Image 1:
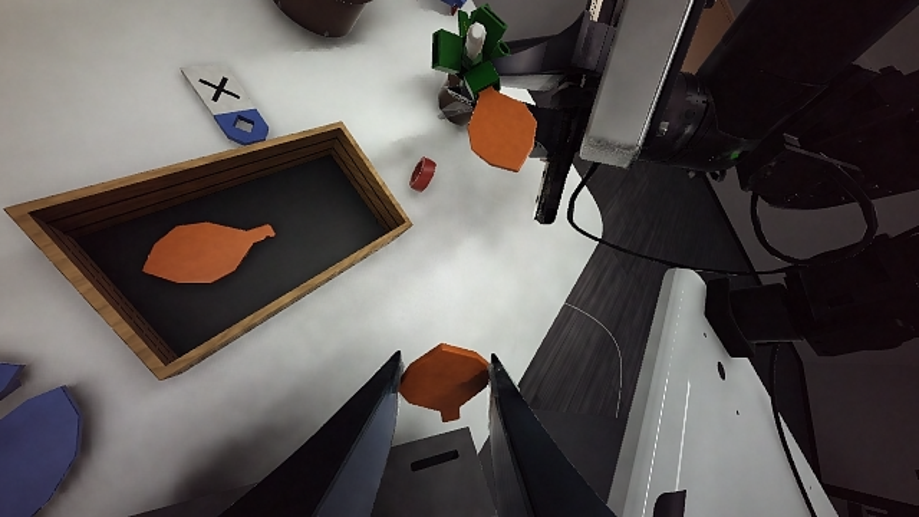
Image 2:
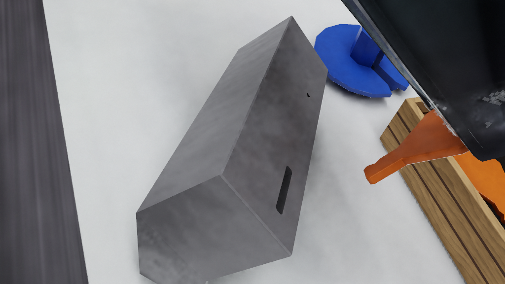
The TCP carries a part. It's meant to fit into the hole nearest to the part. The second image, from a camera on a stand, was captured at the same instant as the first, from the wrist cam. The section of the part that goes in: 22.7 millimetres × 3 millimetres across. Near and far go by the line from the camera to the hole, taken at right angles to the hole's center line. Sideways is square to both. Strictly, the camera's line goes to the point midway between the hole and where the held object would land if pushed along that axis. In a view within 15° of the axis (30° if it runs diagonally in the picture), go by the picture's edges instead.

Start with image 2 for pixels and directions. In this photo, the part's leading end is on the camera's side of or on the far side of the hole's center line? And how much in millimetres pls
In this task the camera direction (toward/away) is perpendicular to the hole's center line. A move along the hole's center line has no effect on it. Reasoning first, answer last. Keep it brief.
Image 2: leading end at (366, 177), hole at (284, 188)
Image 1: leading end at (450, 417), hole at (435, 460)
Let g be the gap along the axis, d the offset away from image 2's camera, and s the offset downward in image 2
s ≈ 6.2 mm
In image 2 it looks 25.6 mm out along the axis: 0.88 g + 0.48 d - 0.01 s = 25.6
In image 1 it looks -0.8 mm across the axis (right is positive): -1.0 d - 0.1 s = -0.8
Solving: g = 29.1 mm, d = 0.2 mm
=> 0.2 mm to the far side
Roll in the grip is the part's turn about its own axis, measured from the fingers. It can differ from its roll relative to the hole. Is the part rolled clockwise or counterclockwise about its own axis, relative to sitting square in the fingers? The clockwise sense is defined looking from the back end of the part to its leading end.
counterclockwise
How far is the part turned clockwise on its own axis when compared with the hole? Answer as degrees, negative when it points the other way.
7
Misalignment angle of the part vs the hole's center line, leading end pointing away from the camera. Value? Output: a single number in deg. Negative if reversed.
-12
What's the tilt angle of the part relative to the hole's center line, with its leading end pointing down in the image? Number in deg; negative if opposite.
10
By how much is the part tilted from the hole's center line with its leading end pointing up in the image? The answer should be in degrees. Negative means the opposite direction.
-10
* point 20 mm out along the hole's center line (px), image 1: (442, 441)
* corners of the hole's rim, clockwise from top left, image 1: (410, 462), (457, 449), (459, 457), (411, 472)
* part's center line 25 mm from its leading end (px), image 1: (447, 392)
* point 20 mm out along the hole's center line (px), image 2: (334, 169)
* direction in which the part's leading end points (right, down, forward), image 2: [-0.79, 0.54, 0.29]
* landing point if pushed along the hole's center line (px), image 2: (291, 205)
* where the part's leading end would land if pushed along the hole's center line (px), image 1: (439, 446)
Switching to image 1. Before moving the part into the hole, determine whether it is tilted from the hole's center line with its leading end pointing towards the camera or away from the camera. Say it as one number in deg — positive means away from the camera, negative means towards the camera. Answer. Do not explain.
12
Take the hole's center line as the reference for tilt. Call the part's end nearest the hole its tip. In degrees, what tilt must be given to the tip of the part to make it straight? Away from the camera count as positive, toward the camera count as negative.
-12°
